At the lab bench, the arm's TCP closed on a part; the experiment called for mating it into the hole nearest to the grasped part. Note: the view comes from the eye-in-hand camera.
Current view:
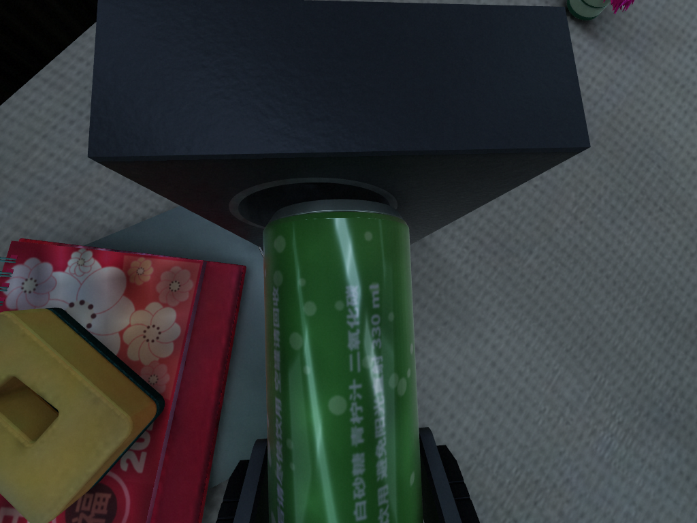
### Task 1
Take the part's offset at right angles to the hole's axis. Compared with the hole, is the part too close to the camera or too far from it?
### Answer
Too close

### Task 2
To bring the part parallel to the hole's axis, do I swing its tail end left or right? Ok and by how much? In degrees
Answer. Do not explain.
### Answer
1.0 degrees right

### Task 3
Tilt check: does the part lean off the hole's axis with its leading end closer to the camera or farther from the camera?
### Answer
closer

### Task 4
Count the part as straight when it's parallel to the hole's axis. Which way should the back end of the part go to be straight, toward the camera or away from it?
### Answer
Toward the camera, by 3.7°.
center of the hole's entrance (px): [317, 215]
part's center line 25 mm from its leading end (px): [338, 279]
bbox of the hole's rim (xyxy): [238, 182, 389, 232]
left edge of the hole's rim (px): [243, 217]
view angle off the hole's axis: 72.0 degrees
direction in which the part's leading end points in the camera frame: [-0.04, -1.00, 0.04]
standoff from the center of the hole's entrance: 2 mm
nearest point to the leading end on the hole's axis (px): [317, 220]
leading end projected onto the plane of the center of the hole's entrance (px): [336, 211]
